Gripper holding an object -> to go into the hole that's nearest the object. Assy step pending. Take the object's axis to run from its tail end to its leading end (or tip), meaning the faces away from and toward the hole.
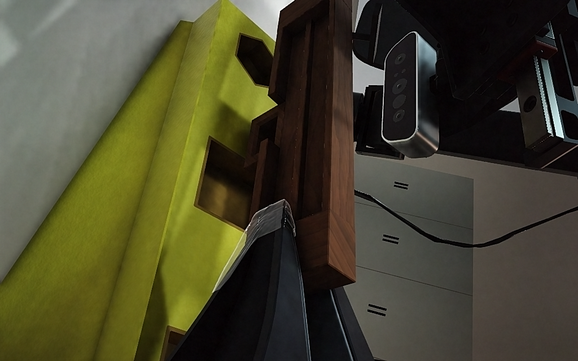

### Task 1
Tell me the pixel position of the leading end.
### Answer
[272, 163]
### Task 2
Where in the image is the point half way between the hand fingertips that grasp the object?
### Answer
[290, 231]
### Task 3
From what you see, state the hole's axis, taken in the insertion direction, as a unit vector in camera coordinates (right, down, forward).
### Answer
[-0.73, 0.35, 0.59]
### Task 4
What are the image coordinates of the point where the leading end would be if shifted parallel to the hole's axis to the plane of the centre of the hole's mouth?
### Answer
[267, 165]
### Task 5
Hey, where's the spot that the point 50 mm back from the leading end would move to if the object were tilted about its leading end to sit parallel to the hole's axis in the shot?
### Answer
[365, 114]
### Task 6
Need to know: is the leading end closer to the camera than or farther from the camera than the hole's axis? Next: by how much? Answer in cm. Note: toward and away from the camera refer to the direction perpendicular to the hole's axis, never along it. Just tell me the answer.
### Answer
Farther, 2.44 cm
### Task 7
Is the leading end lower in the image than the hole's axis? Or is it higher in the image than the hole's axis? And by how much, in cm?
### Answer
Higher, 0.37 cm
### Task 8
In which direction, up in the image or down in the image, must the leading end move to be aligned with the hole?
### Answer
Down
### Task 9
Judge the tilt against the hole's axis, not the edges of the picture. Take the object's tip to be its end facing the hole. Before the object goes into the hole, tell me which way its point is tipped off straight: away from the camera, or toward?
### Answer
Toward
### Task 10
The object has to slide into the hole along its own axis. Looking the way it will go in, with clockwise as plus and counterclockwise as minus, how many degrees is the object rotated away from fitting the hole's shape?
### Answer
+3°
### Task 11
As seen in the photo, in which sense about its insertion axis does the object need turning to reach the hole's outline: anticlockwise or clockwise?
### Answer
anticlockwise
